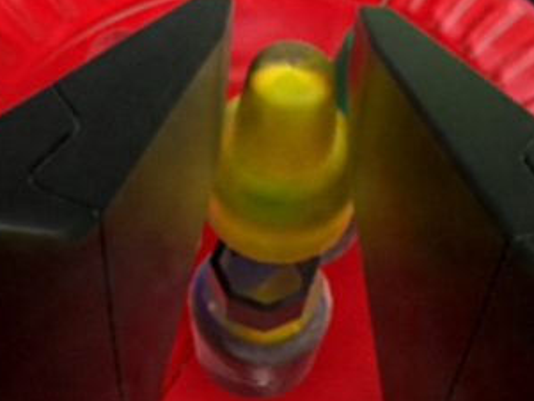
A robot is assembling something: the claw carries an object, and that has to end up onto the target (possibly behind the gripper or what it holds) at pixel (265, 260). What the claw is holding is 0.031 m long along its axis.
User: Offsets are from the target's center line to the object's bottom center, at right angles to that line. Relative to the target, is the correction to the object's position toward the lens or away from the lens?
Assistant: Toward the lens
